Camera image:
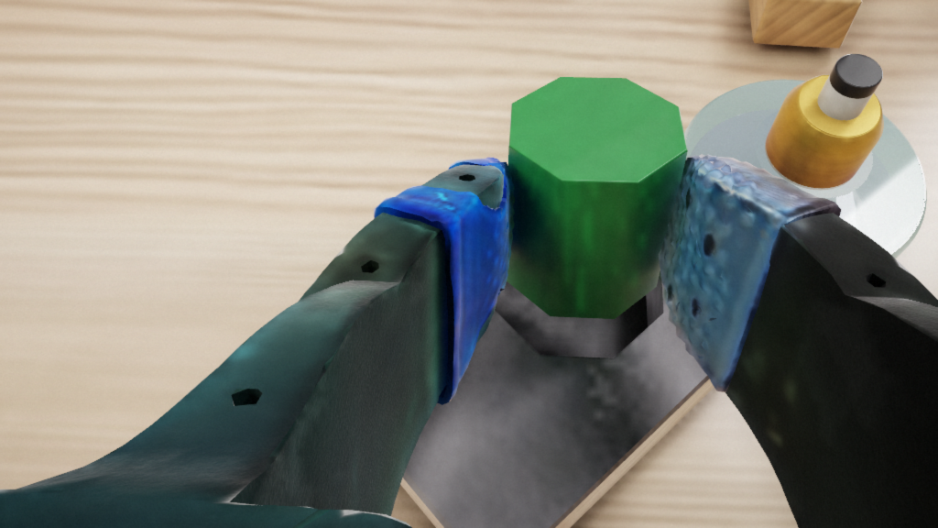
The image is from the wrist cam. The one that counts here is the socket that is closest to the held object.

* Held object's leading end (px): (580, 262)
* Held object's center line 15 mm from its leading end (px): (588, 194)
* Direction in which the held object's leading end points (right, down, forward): [0.03, 0.68, 0.73]
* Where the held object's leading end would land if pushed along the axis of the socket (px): (577, 277)
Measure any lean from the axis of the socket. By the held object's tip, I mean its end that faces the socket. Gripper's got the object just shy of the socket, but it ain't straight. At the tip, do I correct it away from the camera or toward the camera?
Away
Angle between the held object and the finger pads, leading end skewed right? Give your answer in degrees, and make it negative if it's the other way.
0.3
